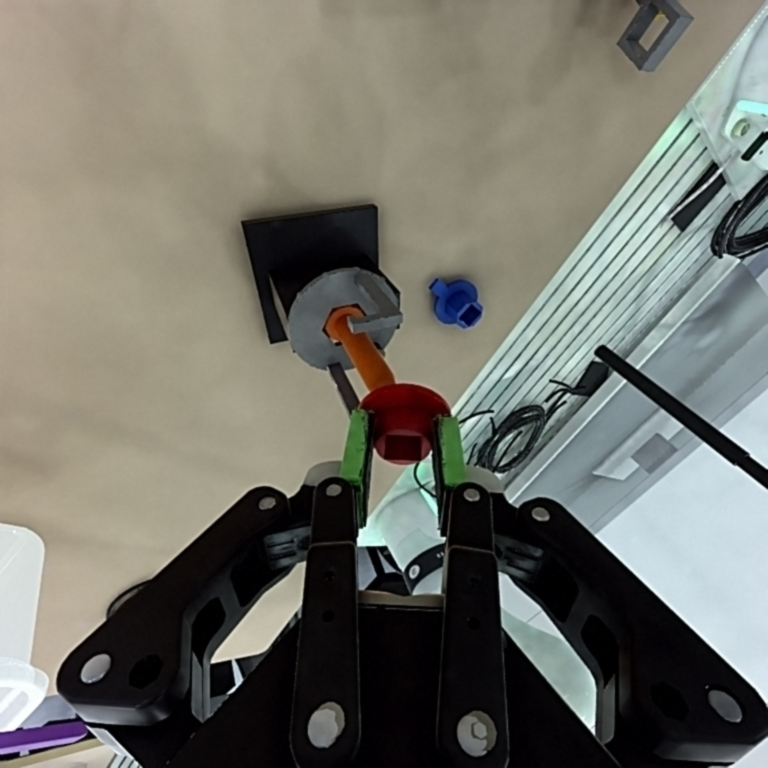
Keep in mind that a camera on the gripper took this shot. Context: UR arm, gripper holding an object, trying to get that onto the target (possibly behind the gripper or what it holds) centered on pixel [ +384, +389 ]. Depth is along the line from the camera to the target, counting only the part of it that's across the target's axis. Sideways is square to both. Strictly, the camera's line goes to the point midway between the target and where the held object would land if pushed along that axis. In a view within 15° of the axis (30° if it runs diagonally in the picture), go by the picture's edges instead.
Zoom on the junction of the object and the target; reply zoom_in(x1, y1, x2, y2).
zoom_in(340, 330, 470, 460)
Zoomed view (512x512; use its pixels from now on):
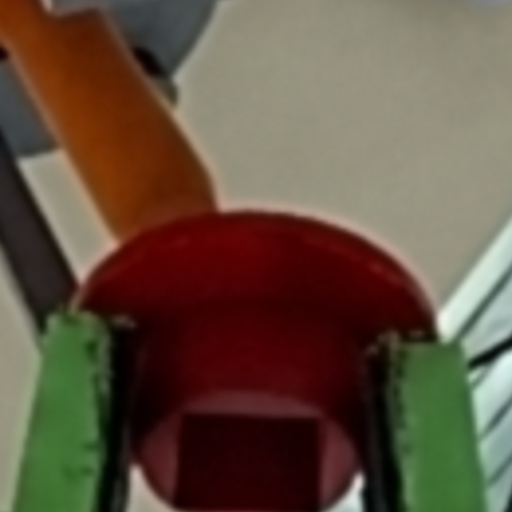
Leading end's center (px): (251, 349)
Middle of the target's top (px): (176, 232)
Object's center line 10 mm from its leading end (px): (249, 420)
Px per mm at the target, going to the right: 8.6
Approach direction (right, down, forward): [-0.37, -0.60, 0.70]
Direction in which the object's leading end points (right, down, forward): [0.06, -0.65, 0.76]
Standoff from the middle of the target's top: 21 mm
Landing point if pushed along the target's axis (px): (178, 230)

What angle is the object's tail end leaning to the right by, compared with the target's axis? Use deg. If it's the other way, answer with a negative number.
-23

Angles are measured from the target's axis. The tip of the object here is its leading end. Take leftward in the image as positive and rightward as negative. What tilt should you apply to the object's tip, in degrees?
23°
